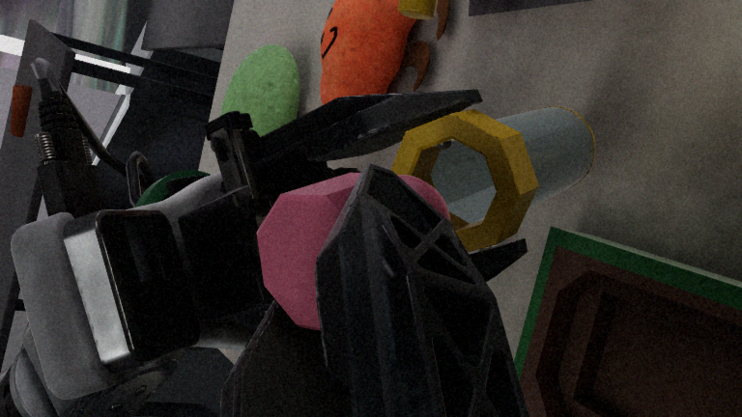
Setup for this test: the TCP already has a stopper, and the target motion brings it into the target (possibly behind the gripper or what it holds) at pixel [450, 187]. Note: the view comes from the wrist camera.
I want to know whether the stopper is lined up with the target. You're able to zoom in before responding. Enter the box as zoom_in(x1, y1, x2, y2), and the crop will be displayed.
zoom_in(280, 60, 630, 410)
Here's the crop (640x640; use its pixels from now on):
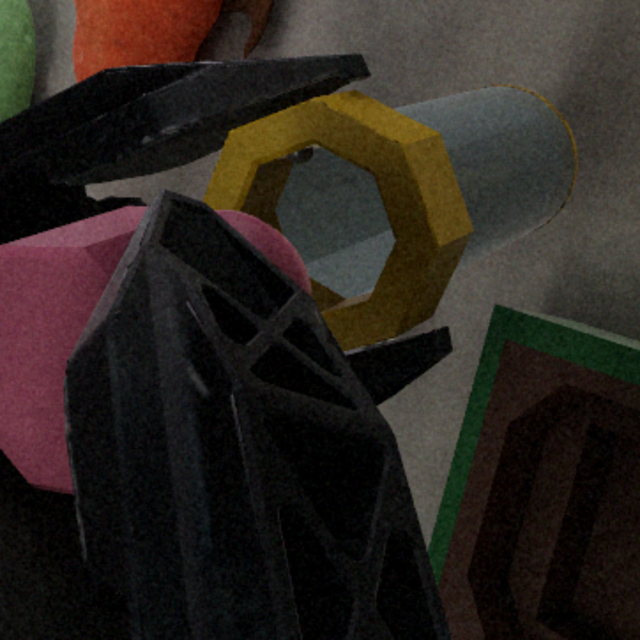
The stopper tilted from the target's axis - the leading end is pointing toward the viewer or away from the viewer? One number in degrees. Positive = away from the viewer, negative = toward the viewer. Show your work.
Leading end at (248, 289)
30 mm back along its center line: (98, 354)
If it were straight, that would be at (115, 345)
The difference has a component of 19.5 px away from the viewer
At about 7.42 px/mm, that's 19.5 / 7.42 = 2.6 mm
Its back end leans asin(2.6 / 30) = 5° that way, so its leading end points toward the viewer
Final answer: -5
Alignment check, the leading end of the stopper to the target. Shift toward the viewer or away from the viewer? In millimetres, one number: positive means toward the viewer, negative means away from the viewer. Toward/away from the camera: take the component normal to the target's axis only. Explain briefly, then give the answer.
Leading end at (248, 289), target at (310, 232)
Gap along the axis ≈ 25.3 mm
Pushed straight in, it lands at (334, 254)
Its miss has a component of 14.1 px toward the viewer
Scale that way ≈ 6.37 px/mm
Offset = 14.1 / 6.37 = 2.2 mm
Final answer: -2.2
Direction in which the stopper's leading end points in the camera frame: [0.59, -0.22, 0.78]
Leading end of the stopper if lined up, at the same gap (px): (222, 265)
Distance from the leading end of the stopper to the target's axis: 4.6 mm
